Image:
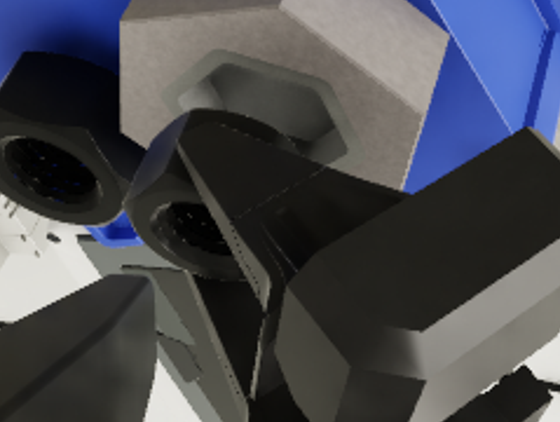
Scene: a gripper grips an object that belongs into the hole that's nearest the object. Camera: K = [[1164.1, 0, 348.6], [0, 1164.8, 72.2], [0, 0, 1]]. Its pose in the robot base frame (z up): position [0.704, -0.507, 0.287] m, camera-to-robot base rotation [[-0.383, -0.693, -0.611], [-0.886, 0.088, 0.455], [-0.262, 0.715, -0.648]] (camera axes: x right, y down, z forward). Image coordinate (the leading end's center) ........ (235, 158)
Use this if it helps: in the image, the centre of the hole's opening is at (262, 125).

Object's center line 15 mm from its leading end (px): (218, 201)
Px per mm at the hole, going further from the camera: 2.1
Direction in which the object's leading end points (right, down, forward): [0.24, -0.72, 0.65]
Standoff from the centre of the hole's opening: 13.8 mm
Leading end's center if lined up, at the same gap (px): (247, 163)
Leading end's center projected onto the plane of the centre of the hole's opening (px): (251, 120)
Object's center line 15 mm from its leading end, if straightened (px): (217, 201)
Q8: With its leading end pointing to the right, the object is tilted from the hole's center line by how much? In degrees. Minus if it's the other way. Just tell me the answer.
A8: -1
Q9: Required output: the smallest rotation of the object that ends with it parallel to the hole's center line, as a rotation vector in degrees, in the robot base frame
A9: [-1, 1, 0]
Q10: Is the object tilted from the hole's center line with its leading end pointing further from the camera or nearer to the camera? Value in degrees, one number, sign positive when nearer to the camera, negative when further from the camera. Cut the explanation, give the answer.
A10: 0
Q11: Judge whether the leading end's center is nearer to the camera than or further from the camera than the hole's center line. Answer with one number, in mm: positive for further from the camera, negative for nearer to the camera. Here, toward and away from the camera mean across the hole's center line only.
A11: -0.1
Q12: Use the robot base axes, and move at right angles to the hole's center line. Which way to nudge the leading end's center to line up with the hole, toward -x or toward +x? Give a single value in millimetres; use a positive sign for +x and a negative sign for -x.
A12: -2.3
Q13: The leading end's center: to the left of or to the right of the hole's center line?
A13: Left
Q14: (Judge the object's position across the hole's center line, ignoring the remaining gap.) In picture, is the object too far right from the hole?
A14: No
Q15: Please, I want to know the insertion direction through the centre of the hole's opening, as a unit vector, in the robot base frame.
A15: [0.00, 0.00, -1.00]
